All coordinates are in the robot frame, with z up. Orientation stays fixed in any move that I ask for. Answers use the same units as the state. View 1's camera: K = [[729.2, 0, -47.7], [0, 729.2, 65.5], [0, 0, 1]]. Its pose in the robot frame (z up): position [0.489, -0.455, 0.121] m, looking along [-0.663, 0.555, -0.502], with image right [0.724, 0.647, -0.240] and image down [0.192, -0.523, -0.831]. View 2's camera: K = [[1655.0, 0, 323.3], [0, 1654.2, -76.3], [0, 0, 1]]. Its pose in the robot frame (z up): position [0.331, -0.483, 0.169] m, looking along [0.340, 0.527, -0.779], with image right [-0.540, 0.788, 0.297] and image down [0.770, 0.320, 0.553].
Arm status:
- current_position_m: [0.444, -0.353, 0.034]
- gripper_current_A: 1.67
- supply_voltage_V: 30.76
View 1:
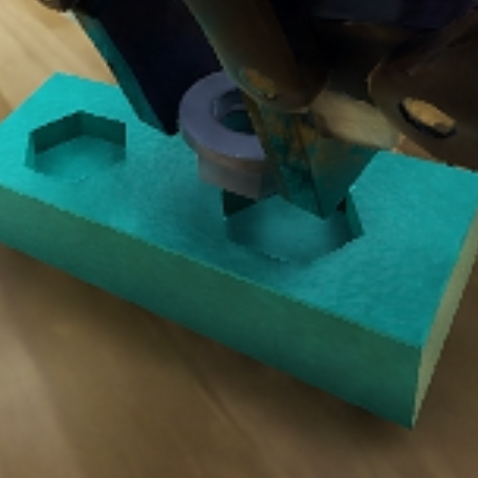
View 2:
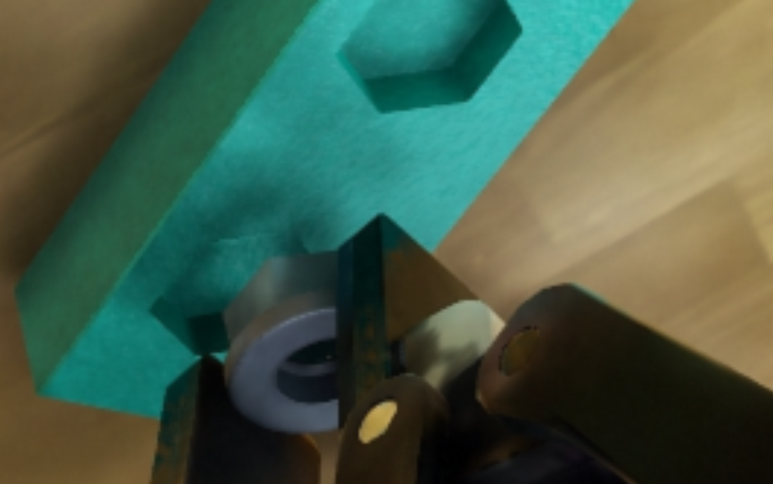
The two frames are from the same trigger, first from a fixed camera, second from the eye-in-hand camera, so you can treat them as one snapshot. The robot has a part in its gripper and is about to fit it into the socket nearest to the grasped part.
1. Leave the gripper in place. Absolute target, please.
[0.444, -0.353, 0.034]

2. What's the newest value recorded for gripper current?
1.67 A

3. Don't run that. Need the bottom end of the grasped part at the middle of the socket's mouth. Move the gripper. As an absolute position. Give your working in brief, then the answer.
Now at [0.444, -0.353, 0.034]
Move by [0.008, -0.002, -0.008]
x: 0.444 + 0.008 = 0.452
y: -0.353 - 0.002 = -0.355
z: 0.034 - 0.008 = 0.026
=> [0.452, -0.355, 0.026]
